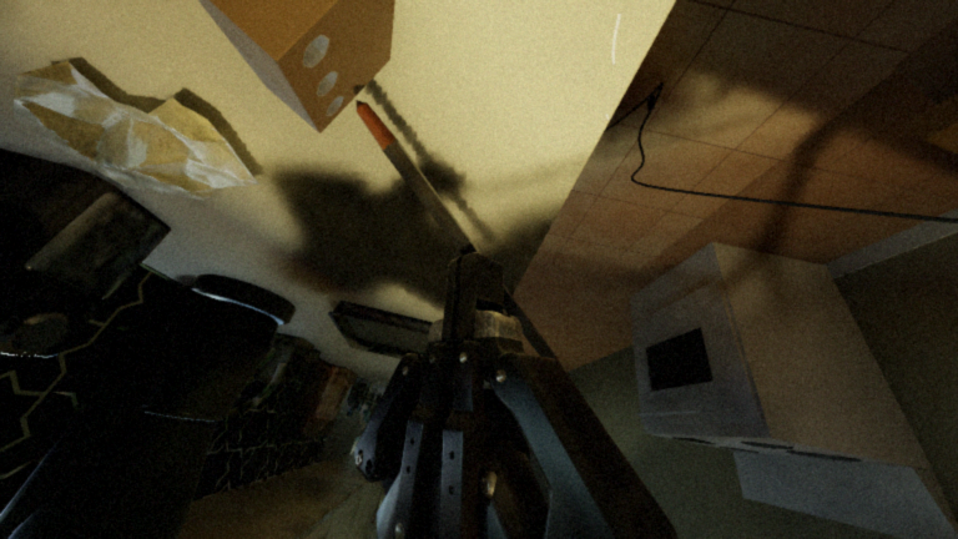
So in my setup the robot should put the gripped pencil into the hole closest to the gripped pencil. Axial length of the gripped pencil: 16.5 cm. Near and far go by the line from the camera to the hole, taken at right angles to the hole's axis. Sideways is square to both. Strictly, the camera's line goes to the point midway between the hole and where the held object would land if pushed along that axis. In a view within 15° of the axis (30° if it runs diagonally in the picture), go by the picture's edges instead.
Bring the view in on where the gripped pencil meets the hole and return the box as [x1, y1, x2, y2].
[300, 50, 440, 190]
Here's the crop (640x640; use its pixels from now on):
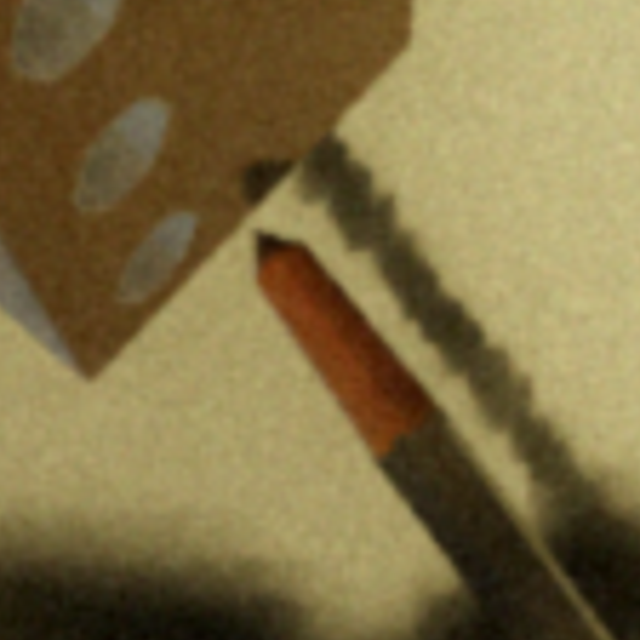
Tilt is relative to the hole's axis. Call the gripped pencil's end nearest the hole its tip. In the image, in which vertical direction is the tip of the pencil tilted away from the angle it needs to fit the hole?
Up
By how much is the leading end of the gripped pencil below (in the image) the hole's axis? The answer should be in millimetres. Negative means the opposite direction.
-3
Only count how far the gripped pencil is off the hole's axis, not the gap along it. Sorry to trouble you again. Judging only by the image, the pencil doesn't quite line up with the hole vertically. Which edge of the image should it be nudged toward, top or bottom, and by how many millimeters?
Bottom, 3 mm
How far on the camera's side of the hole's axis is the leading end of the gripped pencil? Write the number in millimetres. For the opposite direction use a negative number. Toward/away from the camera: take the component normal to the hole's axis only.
-4
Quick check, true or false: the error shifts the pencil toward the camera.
False
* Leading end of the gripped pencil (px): (254, 228)
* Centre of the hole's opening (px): (122, 156)
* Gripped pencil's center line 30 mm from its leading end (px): (499, 555)
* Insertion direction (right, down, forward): [-0.71, -0.62, -0.35]
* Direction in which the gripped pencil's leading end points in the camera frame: [-0.56, -0.73, -0.39]
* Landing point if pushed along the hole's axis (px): (164, 141)
